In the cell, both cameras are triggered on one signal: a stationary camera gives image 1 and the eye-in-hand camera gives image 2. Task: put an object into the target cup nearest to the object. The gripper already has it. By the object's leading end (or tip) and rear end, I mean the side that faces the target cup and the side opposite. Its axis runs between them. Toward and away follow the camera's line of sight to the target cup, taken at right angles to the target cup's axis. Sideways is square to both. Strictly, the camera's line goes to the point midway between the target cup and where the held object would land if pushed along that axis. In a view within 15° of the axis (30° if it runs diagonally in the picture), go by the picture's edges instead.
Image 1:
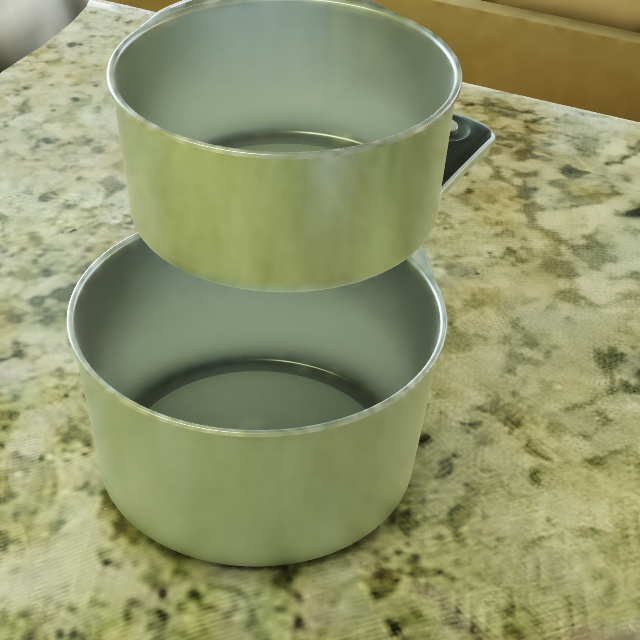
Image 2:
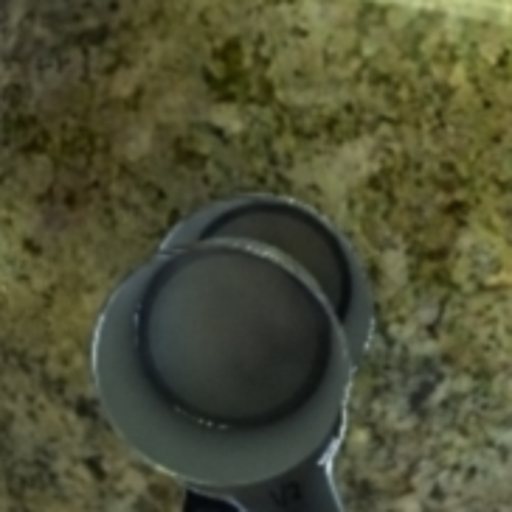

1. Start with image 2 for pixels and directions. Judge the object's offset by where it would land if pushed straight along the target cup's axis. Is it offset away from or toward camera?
Away
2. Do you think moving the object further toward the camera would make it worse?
No
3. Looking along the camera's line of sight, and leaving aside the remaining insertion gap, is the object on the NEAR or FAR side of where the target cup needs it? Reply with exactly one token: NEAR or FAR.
FAR
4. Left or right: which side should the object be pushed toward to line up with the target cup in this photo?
right
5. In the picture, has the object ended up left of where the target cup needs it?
Yes
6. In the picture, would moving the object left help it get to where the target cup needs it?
No
